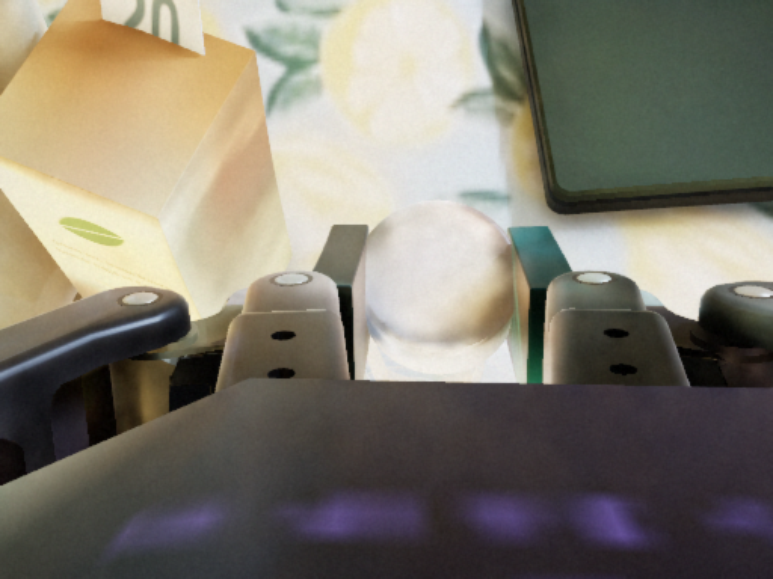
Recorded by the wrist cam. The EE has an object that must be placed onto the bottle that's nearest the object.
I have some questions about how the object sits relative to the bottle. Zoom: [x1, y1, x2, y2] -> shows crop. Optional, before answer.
[280, 160, 580, 460]
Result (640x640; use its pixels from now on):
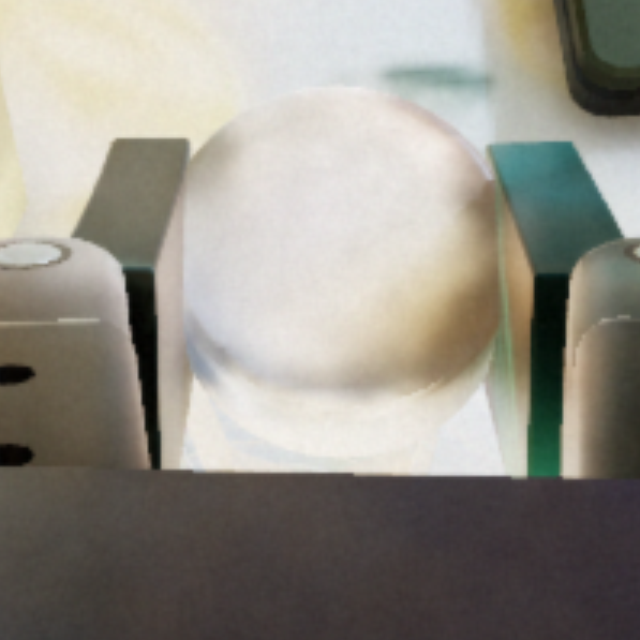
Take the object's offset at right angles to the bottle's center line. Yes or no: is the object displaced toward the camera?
No
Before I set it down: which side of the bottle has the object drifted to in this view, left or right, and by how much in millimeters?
Right, 1.2 millimeters
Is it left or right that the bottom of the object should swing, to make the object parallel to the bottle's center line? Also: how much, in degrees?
2.4° left
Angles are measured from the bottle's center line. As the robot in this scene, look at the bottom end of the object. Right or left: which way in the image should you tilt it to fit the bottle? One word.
left
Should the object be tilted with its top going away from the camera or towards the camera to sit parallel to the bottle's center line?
Away
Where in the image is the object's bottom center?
(337, 302)
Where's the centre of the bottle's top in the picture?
(313, 368)
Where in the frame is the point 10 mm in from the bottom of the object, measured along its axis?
(339, 259)
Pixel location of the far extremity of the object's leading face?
(359, 152)
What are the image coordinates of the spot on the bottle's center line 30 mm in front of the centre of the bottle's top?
(335, 210)
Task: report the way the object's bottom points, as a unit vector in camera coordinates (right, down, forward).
[0.04, 0.36, 0.93]
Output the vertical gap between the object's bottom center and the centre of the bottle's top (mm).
3.2
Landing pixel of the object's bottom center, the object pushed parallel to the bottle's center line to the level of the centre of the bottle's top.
(335, 317)
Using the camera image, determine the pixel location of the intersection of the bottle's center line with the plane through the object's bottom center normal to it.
(315, 354)
